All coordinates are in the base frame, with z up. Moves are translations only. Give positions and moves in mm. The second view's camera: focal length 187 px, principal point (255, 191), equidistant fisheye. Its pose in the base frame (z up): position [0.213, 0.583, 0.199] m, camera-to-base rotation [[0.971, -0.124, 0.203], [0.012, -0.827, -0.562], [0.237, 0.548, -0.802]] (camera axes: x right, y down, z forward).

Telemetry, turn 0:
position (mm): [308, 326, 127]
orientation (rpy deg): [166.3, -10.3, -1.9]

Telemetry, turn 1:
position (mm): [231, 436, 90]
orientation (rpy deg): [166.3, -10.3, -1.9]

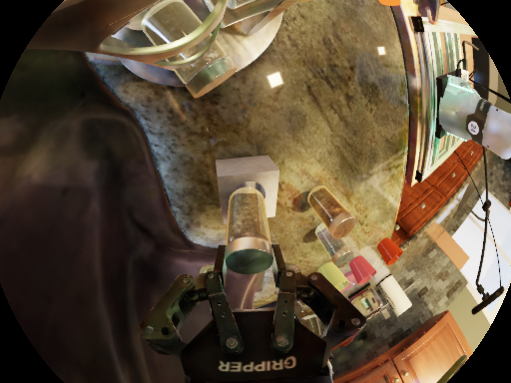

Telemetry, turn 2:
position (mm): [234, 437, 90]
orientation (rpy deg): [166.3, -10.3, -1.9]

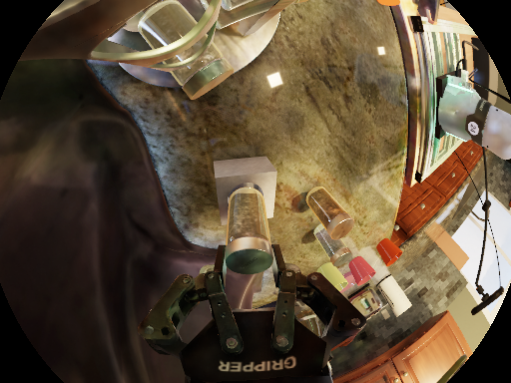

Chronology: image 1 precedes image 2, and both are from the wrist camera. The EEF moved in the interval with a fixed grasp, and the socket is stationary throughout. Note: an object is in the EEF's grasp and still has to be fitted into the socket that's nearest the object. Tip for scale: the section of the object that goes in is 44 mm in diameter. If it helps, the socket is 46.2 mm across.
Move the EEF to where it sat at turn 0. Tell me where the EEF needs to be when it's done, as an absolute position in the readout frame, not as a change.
[308, 326, 127]

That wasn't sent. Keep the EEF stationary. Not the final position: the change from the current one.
[0, 0, 0]
